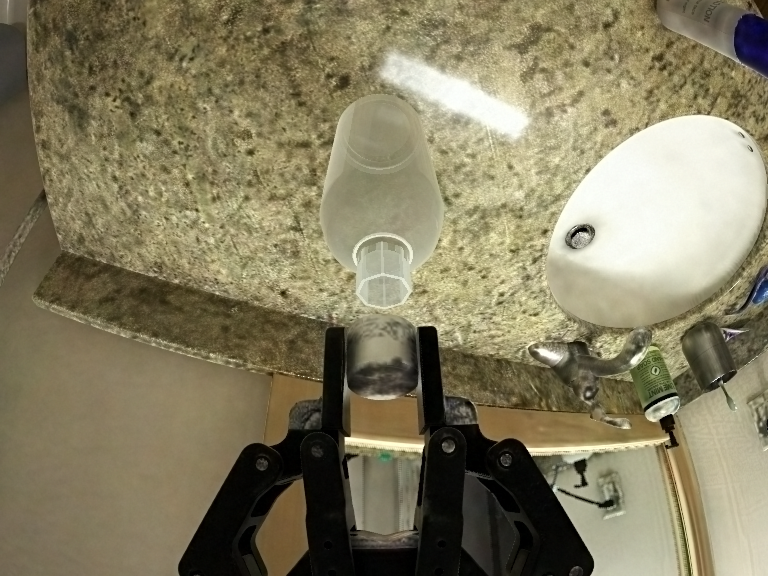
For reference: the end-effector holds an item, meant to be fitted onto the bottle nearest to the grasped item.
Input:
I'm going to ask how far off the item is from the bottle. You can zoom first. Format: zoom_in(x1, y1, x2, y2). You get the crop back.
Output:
zoom_in(310, 240, 480, 410)
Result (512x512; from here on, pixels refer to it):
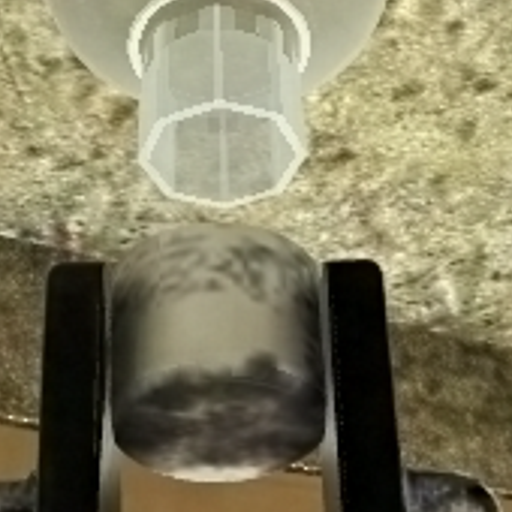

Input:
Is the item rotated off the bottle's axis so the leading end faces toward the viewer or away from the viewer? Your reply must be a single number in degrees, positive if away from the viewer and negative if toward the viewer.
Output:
4

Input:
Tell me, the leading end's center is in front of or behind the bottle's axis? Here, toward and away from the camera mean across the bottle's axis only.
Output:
Behind

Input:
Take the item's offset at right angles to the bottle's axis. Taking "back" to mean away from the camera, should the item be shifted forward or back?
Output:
forward

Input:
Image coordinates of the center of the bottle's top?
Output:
(221, 158)

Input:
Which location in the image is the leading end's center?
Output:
(216, 292)

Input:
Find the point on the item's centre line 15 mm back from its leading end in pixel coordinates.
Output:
(217, 386)

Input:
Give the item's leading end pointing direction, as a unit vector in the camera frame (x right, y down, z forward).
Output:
[-0.02, -0.70, 0.72]

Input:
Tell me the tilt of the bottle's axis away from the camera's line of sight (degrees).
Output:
49

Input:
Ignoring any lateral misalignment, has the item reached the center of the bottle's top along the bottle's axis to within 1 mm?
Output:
No

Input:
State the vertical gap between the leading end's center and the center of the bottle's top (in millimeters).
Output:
16

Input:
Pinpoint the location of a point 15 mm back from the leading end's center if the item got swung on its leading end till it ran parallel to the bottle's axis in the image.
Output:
(217, 390)

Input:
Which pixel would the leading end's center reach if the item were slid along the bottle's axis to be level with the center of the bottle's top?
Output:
(215, 197)
